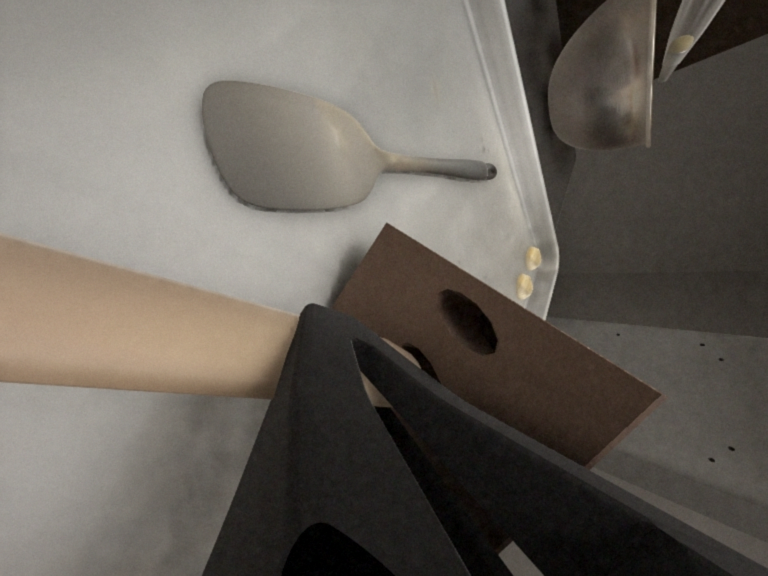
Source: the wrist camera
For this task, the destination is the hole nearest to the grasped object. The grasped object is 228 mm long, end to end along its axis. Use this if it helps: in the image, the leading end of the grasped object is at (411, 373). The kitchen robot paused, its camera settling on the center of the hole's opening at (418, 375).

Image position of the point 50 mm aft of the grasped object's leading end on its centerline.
(234, 340)

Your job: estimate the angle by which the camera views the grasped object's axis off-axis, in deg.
38°

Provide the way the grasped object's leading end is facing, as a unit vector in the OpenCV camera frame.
[0.69, 0.34, 0.64]

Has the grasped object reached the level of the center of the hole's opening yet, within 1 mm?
No

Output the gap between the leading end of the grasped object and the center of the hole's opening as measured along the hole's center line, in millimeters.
6.6 mm

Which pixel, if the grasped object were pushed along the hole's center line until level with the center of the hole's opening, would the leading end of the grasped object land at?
(423, 374)

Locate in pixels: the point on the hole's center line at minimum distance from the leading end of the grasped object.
(406, 373)

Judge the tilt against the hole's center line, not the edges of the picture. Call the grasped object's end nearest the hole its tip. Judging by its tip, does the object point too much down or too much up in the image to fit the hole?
down

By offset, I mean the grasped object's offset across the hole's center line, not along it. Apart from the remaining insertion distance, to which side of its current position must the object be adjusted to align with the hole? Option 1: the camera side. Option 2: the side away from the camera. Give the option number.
2

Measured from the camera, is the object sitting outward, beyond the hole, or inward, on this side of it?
Inward

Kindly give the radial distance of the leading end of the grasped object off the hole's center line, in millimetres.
2.0 mm
